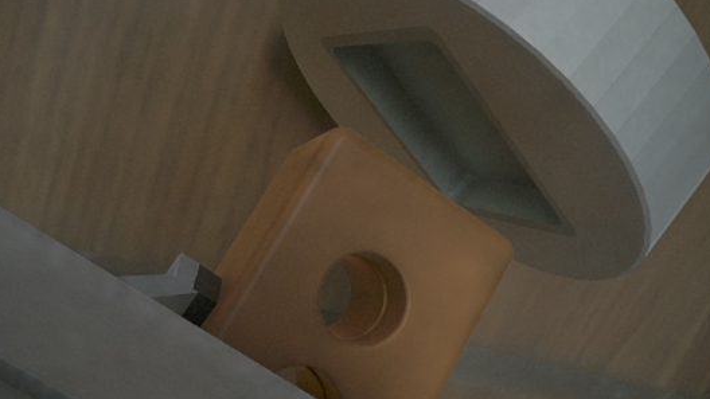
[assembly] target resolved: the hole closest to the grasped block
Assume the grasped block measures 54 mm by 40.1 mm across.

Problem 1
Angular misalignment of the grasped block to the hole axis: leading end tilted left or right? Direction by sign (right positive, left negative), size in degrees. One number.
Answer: -10

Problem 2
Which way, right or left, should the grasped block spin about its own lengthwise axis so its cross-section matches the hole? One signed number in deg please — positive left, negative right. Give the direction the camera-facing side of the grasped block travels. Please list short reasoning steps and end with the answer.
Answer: Across its leading end, its midline runs from (318, 133) to (480, 246)
Matched to the hole, that would run from (330, 131) to (464, 244)
So it's rolled about 16° left
Answer: -16

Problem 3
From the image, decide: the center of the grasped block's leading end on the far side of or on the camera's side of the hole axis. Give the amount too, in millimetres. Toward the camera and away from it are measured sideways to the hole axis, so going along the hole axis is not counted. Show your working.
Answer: Leading end at (401, 191), hole at (443, 134)
Gap along the axis ≈ 15.0 mm
Pushed straight in, it lands at (437, 149)
Its miss has a component of 14.9 px away from the camera
Scale that way ≈ 1.56 px/mm
Offset = 14.9 / 1.56 = 9.6 mm
Answer: Far side, 9.6 mm

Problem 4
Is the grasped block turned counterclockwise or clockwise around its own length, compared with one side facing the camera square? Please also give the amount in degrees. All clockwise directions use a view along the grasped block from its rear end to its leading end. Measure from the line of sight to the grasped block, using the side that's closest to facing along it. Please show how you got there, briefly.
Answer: Across its leading end, its midline runs from (318, 133) to (480, 246)
Square to the camera, that would run from (313, 140) to (491, 243)
So it's rolled about 17° clockwise
Answer: Clockwise, 17°

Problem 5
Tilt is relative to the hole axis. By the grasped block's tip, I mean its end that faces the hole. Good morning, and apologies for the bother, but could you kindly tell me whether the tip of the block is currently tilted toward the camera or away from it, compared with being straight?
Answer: Toward

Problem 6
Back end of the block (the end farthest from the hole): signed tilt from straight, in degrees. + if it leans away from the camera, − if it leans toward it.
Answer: 2°

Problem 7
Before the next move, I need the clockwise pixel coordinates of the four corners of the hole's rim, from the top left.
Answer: (329, 47), (433, 38), (566, 227), (450, 202)

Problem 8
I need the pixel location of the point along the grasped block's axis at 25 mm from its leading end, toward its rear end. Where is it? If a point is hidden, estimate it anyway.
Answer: (352, 275)

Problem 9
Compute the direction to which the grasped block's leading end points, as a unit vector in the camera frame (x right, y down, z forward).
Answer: [0.51, -0.84, 0.20]

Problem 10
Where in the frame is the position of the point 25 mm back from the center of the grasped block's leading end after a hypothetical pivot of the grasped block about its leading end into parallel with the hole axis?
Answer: (338, 264)
